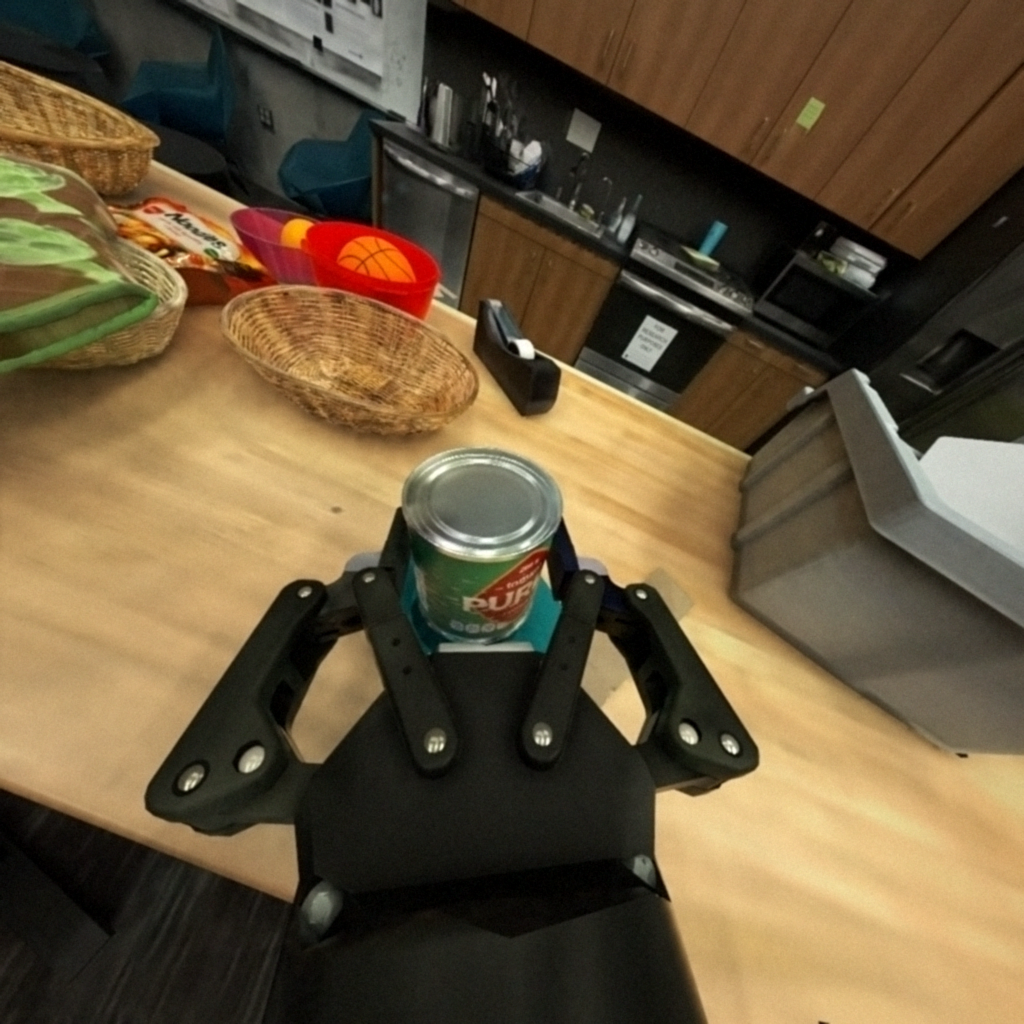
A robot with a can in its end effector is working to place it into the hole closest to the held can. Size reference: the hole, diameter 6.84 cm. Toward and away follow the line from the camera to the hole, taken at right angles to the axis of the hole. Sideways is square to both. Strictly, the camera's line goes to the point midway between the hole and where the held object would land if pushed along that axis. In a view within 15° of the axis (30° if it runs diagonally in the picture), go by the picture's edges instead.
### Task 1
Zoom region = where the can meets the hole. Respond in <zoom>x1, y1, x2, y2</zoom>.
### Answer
<zoom>290, 350, 610, 670</zoom>
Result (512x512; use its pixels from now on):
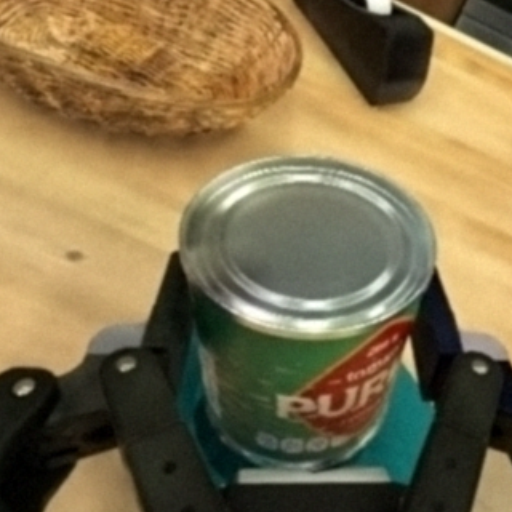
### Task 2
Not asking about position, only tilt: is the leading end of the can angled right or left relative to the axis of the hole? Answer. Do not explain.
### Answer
Right
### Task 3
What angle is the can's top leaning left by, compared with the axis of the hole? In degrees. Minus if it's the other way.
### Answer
+13
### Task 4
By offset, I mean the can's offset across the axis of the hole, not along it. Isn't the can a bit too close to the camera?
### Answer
No
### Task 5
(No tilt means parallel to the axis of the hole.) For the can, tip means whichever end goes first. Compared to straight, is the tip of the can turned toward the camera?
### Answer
Yes
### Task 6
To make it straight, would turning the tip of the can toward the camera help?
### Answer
No
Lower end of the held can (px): (298, 380)
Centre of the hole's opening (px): (286, 406)
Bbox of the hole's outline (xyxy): [193, 327, 369, 502]
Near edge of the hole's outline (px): (238, 489)
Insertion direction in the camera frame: [-0.31, 0.57, 0.76]
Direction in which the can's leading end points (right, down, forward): [-0.12, 0.70, 0.71]
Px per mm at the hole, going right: 2.6
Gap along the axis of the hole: 16.6 mm
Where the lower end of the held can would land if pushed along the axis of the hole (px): (289, 397)
